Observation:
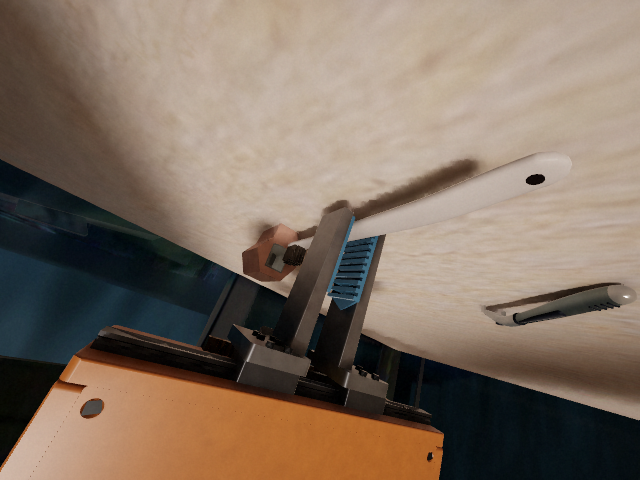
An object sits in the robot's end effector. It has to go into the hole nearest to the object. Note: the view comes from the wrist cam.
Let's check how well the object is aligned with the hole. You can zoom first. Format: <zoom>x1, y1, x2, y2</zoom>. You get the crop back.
<zoom>230, 200, 330, 300</zoom>
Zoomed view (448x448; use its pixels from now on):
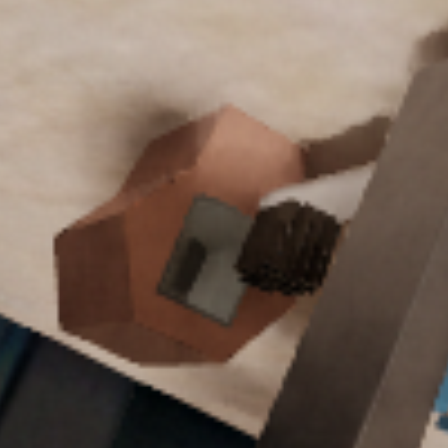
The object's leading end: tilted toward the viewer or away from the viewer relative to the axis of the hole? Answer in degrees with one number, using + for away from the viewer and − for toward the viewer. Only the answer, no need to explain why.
3
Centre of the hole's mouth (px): (215, 259)
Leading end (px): (266, 248)
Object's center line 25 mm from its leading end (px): (325, 232)
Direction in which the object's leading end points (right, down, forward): [-0.51, 0.16, 0.84]
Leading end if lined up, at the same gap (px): (259, 249)
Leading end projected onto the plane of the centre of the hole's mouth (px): (221, 257)
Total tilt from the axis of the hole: 4 degrees
